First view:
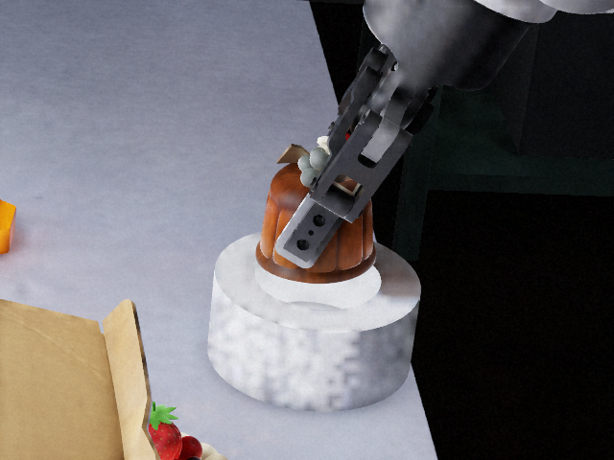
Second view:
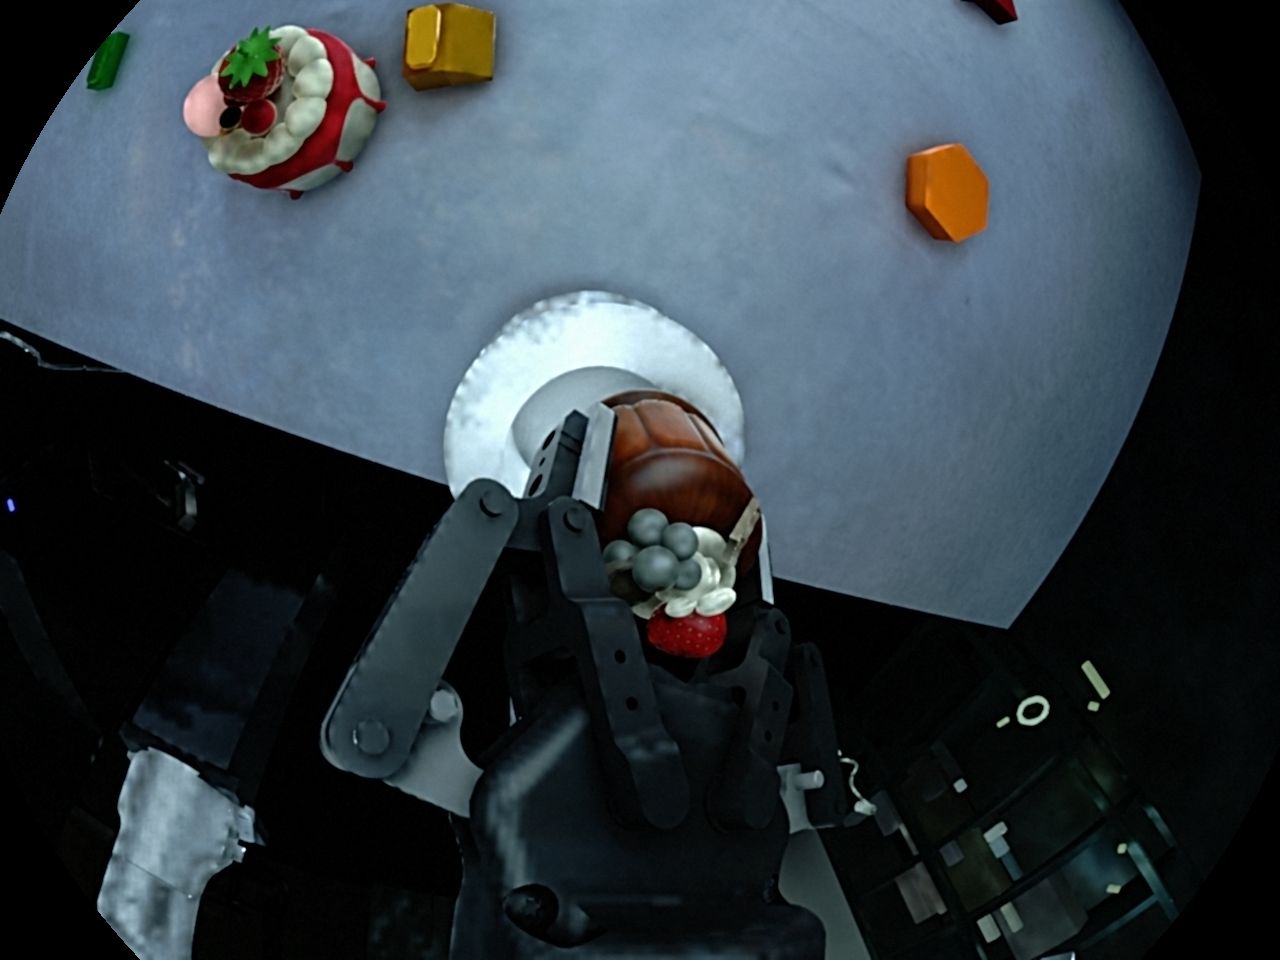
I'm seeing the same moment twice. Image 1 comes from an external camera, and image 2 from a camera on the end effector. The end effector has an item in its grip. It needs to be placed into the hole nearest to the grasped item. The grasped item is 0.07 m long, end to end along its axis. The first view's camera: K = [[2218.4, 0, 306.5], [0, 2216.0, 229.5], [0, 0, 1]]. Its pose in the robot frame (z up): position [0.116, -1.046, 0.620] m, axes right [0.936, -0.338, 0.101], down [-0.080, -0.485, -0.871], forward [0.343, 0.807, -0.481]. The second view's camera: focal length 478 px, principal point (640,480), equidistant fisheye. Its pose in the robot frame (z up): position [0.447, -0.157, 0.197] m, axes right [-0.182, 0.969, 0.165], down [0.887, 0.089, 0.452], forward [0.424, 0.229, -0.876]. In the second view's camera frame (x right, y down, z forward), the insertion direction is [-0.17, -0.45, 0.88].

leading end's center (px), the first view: (315,257)
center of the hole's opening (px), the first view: (318,276)
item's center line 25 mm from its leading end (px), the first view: (317,214)
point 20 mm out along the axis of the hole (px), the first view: (322,243)
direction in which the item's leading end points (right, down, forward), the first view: [-0.04, 0.89, 0.46]
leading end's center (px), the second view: (640,478)
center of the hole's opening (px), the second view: (598,460)
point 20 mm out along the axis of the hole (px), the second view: (604,487)
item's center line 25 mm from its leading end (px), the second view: (658,512)
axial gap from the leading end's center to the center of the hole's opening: 2.9 mm
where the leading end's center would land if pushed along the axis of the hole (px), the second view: (638,474)
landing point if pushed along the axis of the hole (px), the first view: (315,261)
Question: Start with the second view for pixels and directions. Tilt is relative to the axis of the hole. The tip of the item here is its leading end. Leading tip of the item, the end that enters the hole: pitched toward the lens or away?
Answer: Away
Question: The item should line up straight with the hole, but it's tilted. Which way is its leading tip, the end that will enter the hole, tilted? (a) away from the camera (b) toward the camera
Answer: a
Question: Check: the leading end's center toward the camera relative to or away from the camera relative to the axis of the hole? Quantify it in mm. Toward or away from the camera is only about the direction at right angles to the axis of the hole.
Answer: 9.6 mm away
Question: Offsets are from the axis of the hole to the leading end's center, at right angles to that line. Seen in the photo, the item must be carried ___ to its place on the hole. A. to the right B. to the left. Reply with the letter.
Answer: B
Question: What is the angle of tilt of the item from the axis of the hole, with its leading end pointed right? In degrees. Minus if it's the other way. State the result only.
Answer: -4
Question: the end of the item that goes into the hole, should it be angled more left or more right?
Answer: right
